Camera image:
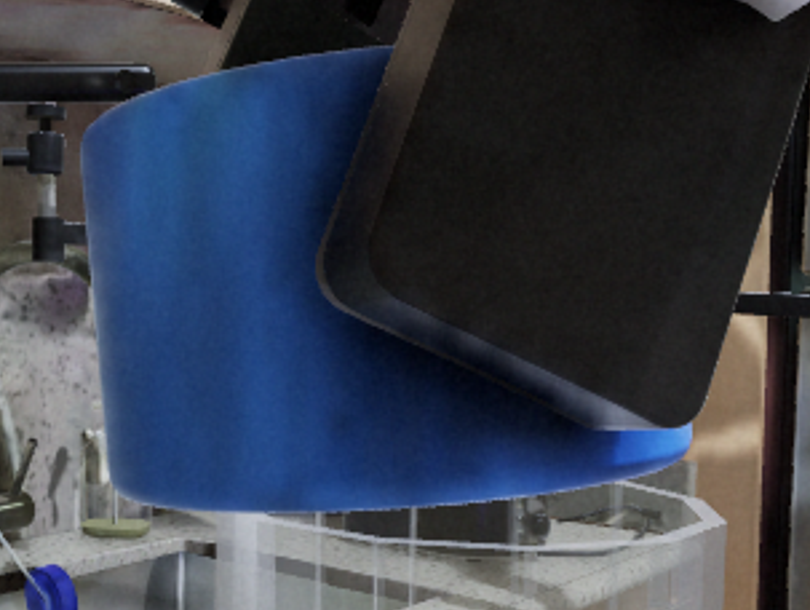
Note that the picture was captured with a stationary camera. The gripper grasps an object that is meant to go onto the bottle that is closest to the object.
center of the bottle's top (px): [459, 498]
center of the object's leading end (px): [392, 472]
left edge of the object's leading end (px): [121, 490]
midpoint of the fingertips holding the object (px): [308, 403]
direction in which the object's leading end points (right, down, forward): [0.09, 1.00, 0.04]
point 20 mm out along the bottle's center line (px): [466, 227]
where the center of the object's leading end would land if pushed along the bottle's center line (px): [392, 496]
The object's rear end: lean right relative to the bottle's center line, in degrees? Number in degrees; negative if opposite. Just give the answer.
-6
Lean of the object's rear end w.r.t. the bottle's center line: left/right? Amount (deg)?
6° left
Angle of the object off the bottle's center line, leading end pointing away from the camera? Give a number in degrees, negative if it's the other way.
-1
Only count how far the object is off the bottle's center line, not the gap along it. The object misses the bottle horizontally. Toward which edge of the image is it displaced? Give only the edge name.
left
